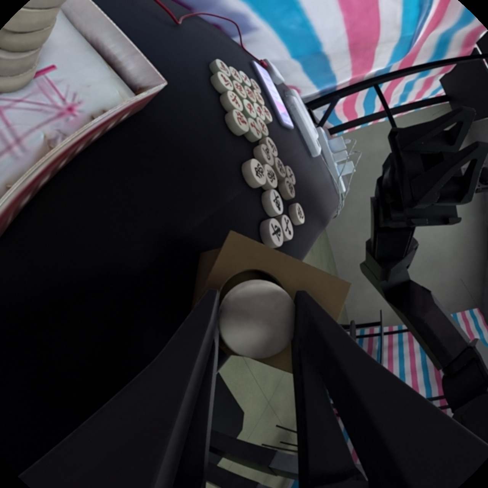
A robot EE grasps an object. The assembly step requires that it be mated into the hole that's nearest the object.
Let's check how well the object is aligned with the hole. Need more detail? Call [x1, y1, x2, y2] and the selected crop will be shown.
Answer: [160, 240, 320, 400]
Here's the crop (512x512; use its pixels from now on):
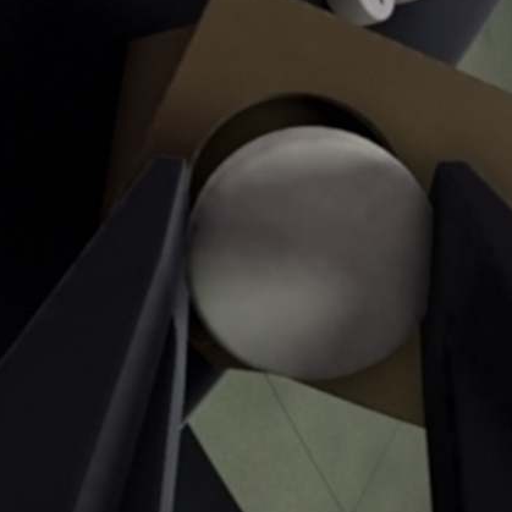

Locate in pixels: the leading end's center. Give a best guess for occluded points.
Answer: x=307, y=239

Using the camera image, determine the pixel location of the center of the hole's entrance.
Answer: x=294, y=204

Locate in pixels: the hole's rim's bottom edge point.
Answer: x=294, y=314

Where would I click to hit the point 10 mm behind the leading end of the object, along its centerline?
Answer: x=314, y=264

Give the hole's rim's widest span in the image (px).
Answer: 226

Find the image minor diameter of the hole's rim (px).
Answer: 221

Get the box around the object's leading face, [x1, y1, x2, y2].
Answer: [192, 126, 420, 345]

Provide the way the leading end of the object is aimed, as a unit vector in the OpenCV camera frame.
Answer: [-0.01, 0.07, 1.00]

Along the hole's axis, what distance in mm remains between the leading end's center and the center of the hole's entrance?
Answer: Unclear when looking along the axis: roughly 2 to 13 mm. A look from the side would help.

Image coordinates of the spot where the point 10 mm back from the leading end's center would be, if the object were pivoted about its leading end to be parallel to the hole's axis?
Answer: x=312, y=251

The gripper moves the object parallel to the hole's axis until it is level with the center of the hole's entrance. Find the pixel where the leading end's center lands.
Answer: x=306, y=235

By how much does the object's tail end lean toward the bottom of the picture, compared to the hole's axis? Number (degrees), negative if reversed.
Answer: 7.8

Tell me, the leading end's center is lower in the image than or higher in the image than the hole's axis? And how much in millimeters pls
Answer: 4 mm lower
